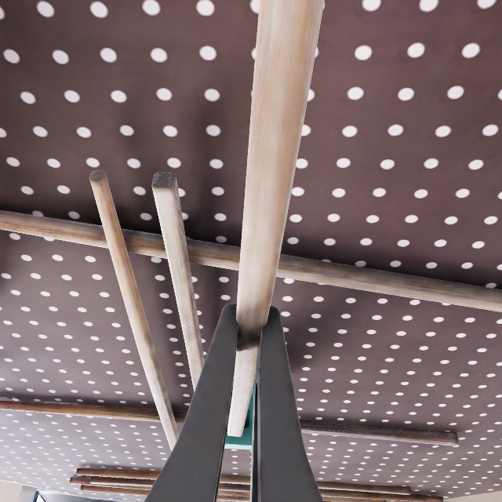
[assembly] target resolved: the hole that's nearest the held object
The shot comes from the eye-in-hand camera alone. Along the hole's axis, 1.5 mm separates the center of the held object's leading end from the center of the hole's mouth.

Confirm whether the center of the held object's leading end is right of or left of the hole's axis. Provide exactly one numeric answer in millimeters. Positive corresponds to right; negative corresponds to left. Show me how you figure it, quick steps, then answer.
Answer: Leading end at (235, 428), hole at (238, 415)
Gap along the axis ≈ 1.5 mm
Pushed straight in, it lands at (235, 429)
Its miss has a component of 2.9 px left
Scale that way ≈ 2.32 px/mm
Offset = 2.9 / 2.32 = 1.2 mm
Answer: -1.2

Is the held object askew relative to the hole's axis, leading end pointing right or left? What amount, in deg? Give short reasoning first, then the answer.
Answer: Leading end at (235, 428)
50 mm back along its center line: (238, 401)
If it were straight, that would be at (229, 414)
The difference has a component of 9.0 px right
At about 2.87 px/mm, that's 9.0 / 2.87 = 3.1 mm
Its rear end leans asin(3.1 / 50) = 4° that way, so its leading end points left
Answer: Left, 4°

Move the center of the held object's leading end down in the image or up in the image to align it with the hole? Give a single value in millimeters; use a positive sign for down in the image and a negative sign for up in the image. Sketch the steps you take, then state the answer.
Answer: Leading end at (235, 428), hole at (238, 415)
Gap along the axis ≈ 1.5 mm
Pushed straight in, it lands at (235, 429)
Its miss has a component of 13.4 px down in the image
Scale that way ≈ 2.41 px/mm
Offset = 13.4 / 2.41 = 5.6 mm
Answer: -5.6

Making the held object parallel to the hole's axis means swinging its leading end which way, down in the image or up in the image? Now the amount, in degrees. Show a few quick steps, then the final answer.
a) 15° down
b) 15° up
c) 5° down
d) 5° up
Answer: Leading end at (235, 428)
50 mm back along its center line: (238, 401)
If it were straight, that would be at (229, 414)
The difference has a component of 12.5 px up in the image
At about 2.95 px/mm, that's 12.5 / 2.95 = 4.2 mm
Its rear end leans asin(4.2 / 50) = 5° that way, so its leading end points down in the image
Answer: d
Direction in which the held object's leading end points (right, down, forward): [-0.05, 0.46, 0.88]
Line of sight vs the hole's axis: 7°
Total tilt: 6°
